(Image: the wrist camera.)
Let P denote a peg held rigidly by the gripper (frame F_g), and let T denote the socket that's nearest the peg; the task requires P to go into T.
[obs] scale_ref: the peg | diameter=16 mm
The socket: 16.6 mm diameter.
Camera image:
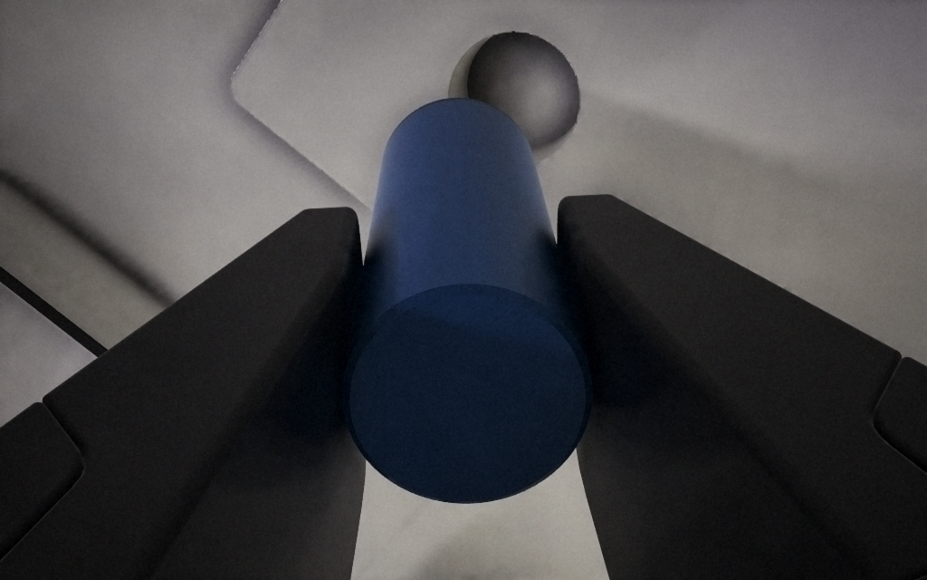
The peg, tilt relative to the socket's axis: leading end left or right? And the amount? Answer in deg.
12 degrees left
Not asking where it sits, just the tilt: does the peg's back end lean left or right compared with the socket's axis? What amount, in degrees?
12 degrees right
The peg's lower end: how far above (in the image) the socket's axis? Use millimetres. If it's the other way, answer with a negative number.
-3.9
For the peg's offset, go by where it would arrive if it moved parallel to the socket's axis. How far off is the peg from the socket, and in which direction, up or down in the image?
3.9 mm down
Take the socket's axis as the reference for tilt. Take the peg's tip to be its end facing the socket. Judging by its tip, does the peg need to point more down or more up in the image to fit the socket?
down
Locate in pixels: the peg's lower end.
[457, 171]
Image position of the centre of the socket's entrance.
[513, 100]
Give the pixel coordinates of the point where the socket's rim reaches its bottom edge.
[512, 165]
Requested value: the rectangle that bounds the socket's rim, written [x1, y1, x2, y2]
[448, 32, 579, 164]
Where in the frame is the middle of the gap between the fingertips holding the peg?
[450, 266]
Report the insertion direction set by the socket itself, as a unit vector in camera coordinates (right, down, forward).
[0.18, -0.30, 0.94]
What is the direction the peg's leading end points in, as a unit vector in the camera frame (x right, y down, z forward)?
[-0.02, -0.40, 0.92]
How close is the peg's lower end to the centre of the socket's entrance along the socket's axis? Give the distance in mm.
Hard to tell when looking along the axis: roughly 24 to 39 mm. A look from the side would settle it.
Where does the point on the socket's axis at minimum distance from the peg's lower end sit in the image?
[476, 135]
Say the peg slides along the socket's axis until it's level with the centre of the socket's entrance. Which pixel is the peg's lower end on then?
[497, 130]
